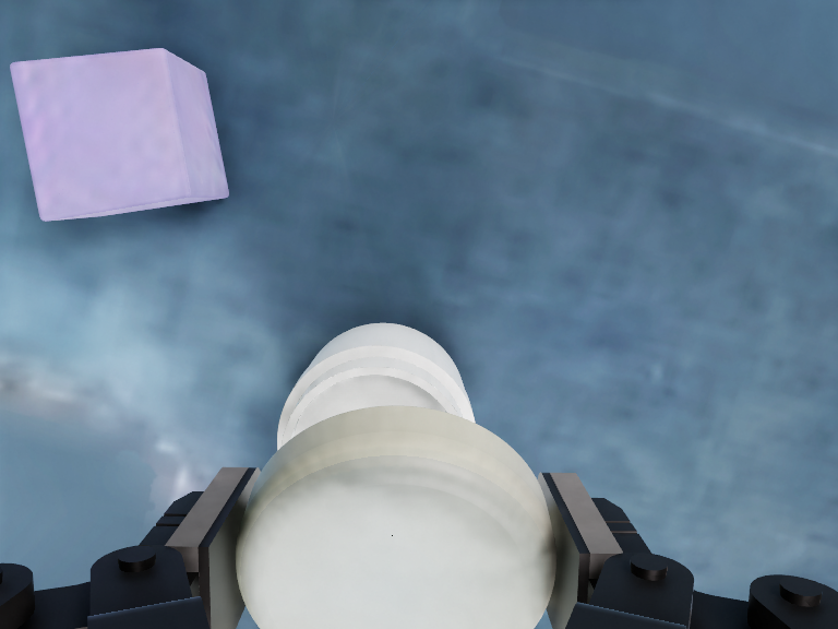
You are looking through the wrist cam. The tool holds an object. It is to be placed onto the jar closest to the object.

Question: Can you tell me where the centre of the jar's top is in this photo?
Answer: (375, 459)

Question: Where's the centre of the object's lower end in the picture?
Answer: (397, 532)

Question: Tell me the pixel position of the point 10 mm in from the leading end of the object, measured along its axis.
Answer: (396, 572)

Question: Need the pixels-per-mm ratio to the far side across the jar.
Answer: 4.1

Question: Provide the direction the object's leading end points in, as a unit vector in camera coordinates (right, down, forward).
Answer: [0.00, -0.43, 0.90]

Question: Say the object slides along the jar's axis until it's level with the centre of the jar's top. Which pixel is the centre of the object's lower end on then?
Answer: (401, 459)

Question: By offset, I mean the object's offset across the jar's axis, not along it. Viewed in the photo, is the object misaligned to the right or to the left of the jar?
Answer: Right

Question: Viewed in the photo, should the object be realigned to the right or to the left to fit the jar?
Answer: Left

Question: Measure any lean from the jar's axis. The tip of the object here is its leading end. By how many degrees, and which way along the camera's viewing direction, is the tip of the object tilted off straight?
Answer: 16° toward the camera

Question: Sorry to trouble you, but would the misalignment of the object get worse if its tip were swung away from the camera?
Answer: No

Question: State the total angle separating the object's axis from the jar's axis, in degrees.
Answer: 16°
